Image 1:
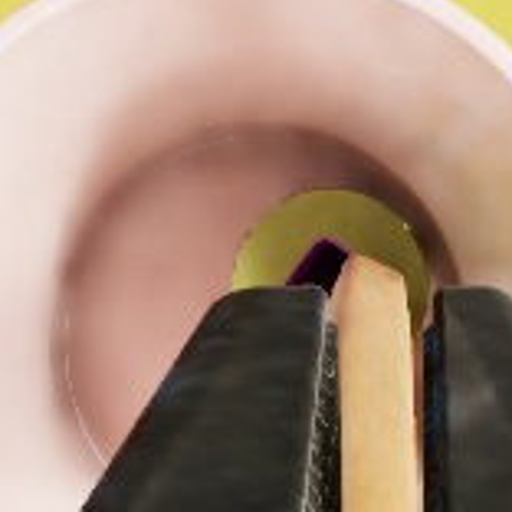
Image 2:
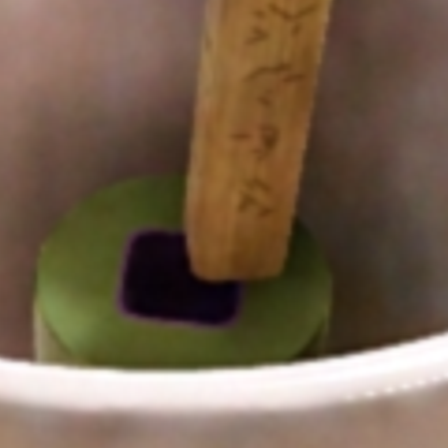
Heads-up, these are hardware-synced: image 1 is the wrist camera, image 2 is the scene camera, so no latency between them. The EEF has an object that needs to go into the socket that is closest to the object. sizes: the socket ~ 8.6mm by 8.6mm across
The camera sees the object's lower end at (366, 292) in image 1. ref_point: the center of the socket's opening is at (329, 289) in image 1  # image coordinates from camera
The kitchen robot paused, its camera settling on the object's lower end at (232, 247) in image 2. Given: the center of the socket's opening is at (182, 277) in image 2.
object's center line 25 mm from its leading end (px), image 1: (365, 308)
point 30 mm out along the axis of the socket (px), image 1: (325, 286)
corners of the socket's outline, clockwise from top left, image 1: (322, 233), (383, 281), (336, 345), (275, 297)
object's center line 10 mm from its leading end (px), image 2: (245, 158)
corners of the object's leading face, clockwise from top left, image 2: (180, 213), (271, 208), (286, 281), (192, 286)
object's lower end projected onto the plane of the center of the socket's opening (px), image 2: (231, 260)
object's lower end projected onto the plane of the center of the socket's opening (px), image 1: (366, 292)

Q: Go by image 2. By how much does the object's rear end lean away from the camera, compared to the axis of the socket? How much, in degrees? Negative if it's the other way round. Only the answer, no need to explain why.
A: -3

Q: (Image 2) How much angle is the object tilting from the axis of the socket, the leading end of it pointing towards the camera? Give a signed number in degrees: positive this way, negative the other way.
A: -3

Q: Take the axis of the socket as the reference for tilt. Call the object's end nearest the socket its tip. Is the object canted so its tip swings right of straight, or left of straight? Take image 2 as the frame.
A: Left

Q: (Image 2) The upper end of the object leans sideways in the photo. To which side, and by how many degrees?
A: Right, 2°

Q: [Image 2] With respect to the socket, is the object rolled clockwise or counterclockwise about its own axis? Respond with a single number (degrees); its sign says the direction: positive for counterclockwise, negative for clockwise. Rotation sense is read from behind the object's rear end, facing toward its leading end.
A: 14

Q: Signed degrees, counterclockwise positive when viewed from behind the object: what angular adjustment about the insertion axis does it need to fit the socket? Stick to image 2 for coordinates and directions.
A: -14

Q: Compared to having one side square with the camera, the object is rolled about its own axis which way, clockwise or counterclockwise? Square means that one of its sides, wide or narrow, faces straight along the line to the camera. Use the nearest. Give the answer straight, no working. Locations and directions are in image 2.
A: counterclockwise

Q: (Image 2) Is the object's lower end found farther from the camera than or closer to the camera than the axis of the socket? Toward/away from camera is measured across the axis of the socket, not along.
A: farther

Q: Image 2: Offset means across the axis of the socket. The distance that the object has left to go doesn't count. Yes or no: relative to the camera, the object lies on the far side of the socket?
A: Yes
